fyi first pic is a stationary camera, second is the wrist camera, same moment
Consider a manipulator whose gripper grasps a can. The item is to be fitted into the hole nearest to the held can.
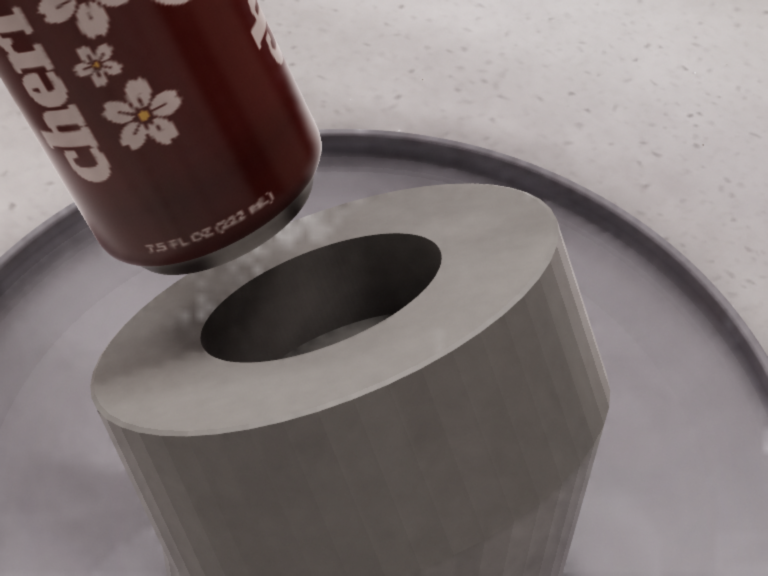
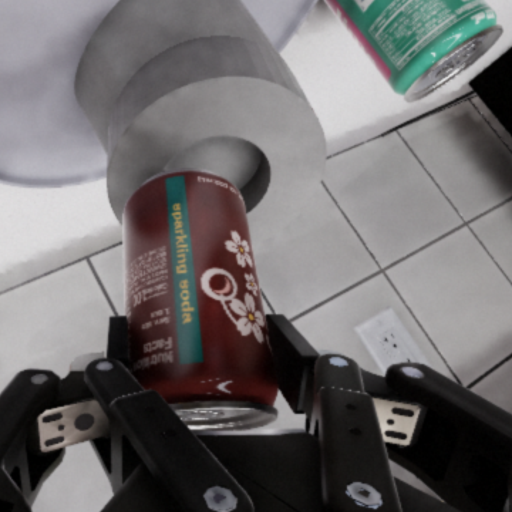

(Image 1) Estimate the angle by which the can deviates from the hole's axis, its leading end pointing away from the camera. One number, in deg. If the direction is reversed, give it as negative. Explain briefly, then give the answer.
If it were straight, the can would be seen about 72° from end-on
It's seen about 63° from end-on
Its tail end leans 72 - 63 = 9° closer to the camera, so its leading end points farther from the camera
So: +9

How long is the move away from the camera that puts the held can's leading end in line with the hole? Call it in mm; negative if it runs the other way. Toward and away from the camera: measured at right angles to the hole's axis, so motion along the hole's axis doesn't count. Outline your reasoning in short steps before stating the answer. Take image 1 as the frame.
Image 1: leading end at (224, 214), hole at (320, 294)
Image 2: leading end at (181, 200), hole at (213, 186)
Let g be the gap along the axis, d the offset away from image 1's camera, and s the offset to the right in image 1
s ≈ -13.6 mm
In image 1 it looks 25.9 mm out along the axis: 0.93 g + 0.37 d + 0.01 s = 25.9
In image 2 it looks 2.7 mm out along the axis: 0.64 g - 0.76 d - 0.14 s = 2.7
Solving: g = 21.3 mm, d = 16.9 mm
So: -16.9

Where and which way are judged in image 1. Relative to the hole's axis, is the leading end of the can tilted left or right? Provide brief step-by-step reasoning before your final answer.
Leading end at (224, 214)
50 mm back along its center line: (127, 34)
If it were straight, that would be at (143, 16)
The difference has a component of 20.0 px left
At about 4.53 px/mm, that's 20.0 / 4.53 = 4.4 mm
Its tail end leans asin(4.4 / 50) = 5° that way, so its leading end points right
So: Right
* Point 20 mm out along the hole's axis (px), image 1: (289, 218)
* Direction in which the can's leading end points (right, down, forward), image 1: [0.37, 0.76, 0.53]
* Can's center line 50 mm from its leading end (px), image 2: (189, 292)
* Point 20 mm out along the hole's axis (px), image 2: (219, 211)
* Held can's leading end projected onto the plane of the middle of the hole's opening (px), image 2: (177, 173)
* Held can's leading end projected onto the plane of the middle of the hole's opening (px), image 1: (256, 292)
